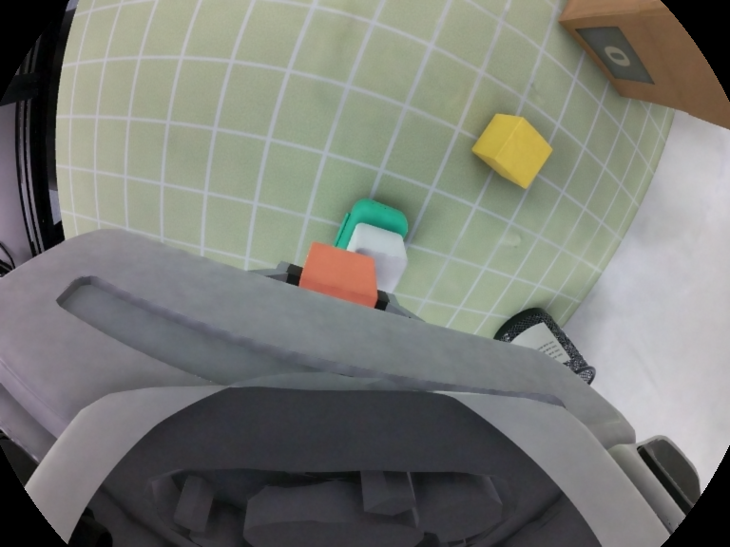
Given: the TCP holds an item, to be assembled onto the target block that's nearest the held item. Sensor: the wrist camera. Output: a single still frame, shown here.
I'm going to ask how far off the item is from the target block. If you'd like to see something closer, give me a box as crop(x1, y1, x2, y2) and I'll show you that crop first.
crop(250, 150, 470, 370)
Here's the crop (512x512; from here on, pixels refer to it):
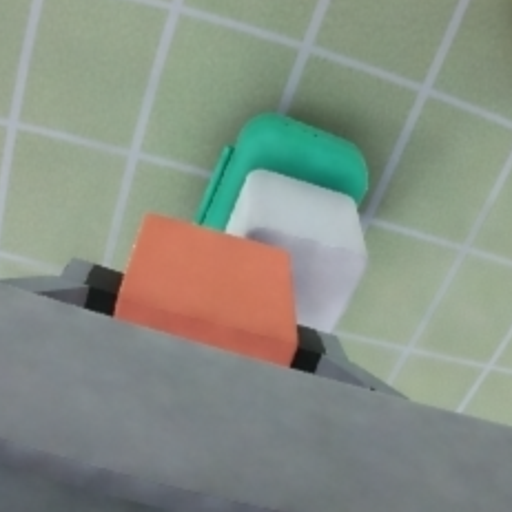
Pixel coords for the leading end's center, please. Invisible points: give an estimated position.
[201, 292]
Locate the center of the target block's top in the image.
[288, 293]
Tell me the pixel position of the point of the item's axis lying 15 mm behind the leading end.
[195, 329]
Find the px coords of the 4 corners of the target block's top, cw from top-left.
[247, 220], [374, 257], [323, 355], [205, 326]
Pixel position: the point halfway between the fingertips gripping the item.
[195, 325]
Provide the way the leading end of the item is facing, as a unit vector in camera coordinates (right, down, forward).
[0.01, -0.55, 0.84]
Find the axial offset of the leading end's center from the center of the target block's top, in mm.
4.3 mm
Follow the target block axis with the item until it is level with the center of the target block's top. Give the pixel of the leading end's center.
[201, 282]
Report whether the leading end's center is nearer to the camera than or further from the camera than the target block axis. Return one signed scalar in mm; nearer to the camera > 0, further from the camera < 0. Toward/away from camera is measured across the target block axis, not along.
5.8
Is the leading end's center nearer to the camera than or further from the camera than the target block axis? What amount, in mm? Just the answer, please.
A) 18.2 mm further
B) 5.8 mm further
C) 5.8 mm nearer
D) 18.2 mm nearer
C
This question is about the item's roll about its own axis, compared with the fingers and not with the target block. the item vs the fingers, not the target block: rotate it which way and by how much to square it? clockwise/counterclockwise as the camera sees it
clockwise, 3.7°
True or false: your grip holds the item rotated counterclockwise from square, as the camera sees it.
True
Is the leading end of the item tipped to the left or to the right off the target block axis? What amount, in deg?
Right, 5.5°
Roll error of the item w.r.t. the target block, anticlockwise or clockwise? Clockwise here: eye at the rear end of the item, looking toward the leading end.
Anticlockwise
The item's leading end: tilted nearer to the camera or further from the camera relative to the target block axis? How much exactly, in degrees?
Further, 0.9°
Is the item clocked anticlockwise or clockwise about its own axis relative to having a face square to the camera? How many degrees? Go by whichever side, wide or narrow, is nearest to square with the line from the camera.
Clockwise, 4.8°
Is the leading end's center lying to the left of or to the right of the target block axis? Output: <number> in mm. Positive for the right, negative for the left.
-21.2
